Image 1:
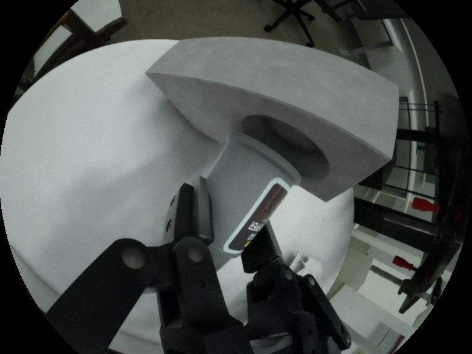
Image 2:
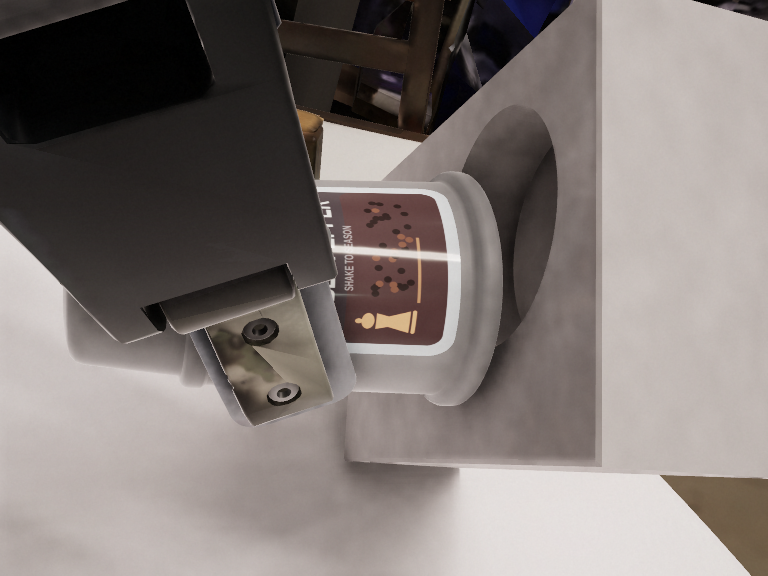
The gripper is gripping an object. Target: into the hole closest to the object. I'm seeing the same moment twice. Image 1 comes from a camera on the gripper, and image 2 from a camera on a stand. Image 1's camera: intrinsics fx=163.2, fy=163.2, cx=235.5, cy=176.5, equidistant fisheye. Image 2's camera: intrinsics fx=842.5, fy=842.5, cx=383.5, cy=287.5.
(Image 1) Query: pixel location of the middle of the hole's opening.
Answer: (283, 150)
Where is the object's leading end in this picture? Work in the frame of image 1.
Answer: (265, 156)
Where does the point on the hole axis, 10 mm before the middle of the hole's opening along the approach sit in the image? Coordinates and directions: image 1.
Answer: (272, 168)
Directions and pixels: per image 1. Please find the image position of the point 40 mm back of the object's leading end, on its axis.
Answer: (222, 218)
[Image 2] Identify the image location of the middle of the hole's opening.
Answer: (494, 227)
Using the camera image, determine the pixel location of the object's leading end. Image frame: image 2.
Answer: (456, 288)
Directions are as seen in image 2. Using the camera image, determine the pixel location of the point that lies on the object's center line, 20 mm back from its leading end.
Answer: (356, 286)
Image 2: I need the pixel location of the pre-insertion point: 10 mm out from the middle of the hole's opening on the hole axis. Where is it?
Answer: (444, 219)
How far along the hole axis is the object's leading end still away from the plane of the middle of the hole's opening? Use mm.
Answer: 3 mm
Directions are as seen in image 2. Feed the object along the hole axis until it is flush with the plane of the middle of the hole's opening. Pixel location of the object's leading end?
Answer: (471, 290)
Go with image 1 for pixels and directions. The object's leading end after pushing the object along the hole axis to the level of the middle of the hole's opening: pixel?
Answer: (268, 151)
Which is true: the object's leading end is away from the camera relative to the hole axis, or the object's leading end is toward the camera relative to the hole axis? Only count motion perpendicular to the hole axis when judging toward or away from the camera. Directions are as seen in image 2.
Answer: away
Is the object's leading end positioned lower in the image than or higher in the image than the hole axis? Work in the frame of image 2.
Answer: lower
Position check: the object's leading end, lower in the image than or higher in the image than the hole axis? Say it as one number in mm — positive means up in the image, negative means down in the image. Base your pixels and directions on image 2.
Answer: -13
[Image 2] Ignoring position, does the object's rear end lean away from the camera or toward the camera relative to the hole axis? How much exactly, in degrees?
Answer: away, 1°
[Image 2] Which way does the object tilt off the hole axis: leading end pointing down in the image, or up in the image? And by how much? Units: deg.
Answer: up, 6°
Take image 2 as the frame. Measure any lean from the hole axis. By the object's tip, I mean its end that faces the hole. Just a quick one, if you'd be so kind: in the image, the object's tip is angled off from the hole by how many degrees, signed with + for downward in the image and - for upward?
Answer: -6°
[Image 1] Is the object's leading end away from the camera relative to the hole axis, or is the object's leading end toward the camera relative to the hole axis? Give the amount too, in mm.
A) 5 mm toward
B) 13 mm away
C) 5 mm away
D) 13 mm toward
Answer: B
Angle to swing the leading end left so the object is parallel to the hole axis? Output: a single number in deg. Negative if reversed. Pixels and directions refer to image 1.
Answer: 1
